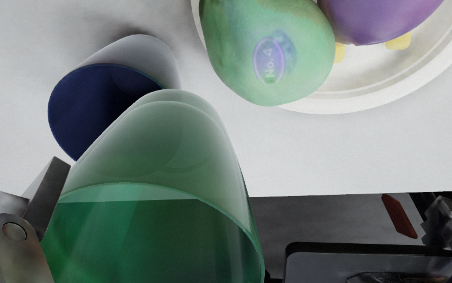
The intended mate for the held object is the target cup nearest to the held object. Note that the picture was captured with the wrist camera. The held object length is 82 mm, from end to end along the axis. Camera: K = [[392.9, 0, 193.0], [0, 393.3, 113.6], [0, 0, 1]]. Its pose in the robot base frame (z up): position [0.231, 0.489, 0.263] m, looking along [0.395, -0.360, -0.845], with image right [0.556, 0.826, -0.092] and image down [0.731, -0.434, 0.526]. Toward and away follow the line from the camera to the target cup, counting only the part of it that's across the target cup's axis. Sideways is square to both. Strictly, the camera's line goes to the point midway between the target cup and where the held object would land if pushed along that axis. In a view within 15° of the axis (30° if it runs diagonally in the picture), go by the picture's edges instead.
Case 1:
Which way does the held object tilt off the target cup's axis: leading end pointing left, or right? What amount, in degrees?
left, 1 degree
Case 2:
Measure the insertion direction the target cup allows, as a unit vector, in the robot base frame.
[0.00, 0.00, -1.00]
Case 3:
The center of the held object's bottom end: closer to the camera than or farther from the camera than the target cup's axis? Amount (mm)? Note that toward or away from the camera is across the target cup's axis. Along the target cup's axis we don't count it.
closer, 24 mm
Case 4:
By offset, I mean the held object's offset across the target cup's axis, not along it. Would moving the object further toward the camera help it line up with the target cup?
No
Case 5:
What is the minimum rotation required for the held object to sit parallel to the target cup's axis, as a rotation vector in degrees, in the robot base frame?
[1, -1, 0]
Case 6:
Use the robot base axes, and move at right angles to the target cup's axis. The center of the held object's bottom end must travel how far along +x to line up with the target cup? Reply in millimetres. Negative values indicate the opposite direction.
-10
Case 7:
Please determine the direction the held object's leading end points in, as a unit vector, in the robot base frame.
[-0.01, -0.02, -1.00]
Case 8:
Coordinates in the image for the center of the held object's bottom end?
(174, 132)
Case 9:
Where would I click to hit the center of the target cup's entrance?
(115, 125)
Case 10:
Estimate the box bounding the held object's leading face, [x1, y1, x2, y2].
[123, 87, 224, 171]
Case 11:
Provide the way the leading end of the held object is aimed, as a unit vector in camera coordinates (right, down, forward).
[0.07, -0.53, 0.85]
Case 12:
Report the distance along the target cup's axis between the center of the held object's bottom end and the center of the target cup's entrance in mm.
22 mm
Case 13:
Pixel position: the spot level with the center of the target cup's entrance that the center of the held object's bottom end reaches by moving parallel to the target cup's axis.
(179, 110)
